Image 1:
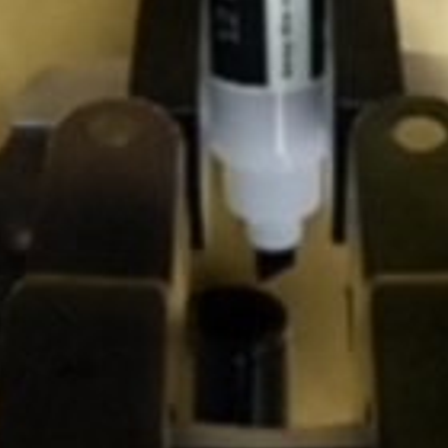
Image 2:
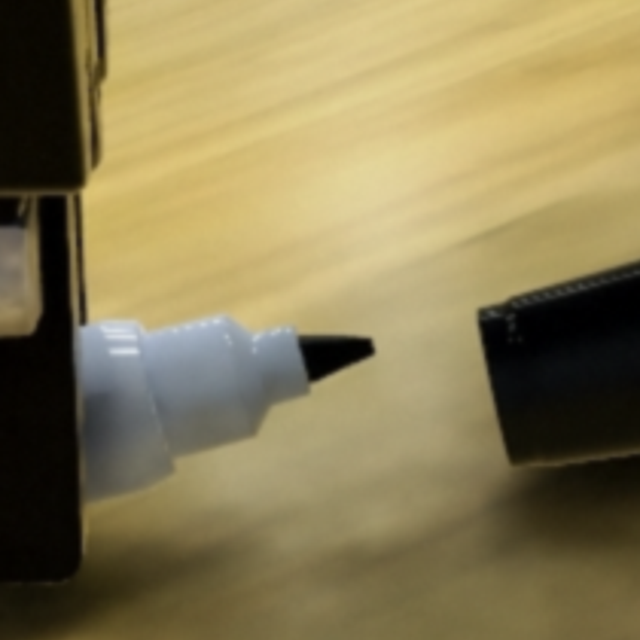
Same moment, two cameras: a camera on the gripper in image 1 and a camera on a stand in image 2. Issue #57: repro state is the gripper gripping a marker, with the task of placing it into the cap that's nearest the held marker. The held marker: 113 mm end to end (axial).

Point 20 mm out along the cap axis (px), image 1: (241, 195)
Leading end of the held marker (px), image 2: (373, 343)
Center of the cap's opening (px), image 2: (493, 389)
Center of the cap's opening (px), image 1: (234, 313)
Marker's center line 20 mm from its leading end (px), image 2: (165, 396)

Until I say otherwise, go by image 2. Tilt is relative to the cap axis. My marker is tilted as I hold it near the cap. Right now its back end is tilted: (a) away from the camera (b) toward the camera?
b
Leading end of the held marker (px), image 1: (269, 279)
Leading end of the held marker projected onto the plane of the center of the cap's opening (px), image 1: (265, 337)
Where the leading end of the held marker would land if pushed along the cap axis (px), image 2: (478, 320)

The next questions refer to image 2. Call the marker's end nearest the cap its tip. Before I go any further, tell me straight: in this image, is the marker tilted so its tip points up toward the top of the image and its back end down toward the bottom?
Yes

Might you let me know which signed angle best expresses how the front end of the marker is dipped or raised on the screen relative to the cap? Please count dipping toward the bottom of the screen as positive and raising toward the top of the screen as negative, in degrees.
-2.3°
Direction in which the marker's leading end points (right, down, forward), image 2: [0.97, -0.25, -0.01]
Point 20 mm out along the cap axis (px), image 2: (282, 434)

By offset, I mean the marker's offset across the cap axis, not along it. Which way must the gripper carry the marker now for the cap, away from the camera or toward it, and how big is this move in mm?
Toward the camera, 1.7 mm.

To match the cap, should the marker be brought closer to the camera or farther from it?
Closer
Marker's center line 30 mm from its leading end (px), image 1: (262, 80)
